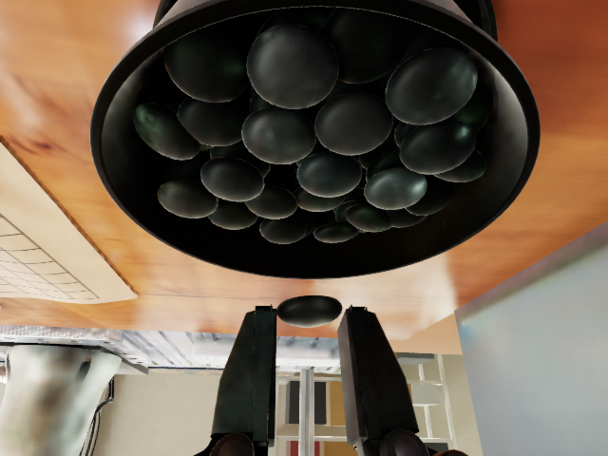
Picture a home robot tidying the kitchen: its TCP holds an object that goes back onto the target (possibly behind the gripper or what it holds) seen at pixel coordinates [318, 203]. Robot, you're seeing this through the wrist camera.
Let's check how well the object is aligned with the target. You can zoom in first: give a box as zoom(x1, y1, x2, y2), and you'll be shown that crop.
zoom(180, 120, 410, 350)
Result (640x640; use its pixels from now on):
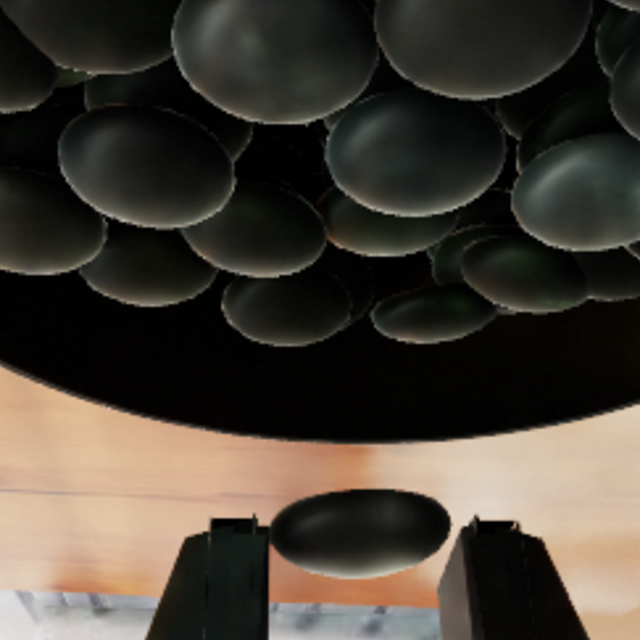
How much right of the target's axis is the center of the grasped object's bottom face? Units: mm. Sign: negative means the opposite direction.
-3
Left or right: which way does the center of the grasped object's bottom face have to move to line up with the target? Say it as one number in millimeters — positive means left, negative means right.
-3
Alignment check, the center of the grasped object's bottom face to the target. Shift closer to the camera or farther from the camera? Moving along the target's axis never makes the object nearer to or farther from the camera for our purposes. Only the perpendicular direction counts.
Farther
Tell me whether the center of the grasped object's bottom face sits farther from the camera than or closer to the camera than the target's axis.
Closer
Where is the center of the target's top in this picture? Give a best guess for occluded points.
(384, 234)
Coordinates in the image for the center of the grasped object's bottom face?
(359, 514)
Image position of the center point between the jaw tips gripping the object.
(357, 525)
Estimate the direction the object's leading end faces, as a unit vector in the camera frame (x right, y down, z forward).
[-0.05, -0.87, 0.50]
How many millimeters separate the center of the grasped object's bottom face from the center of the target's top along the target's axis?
40 mm
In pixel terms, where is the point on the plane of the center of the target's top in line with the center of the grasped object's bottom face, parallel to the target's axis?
(361, 225)
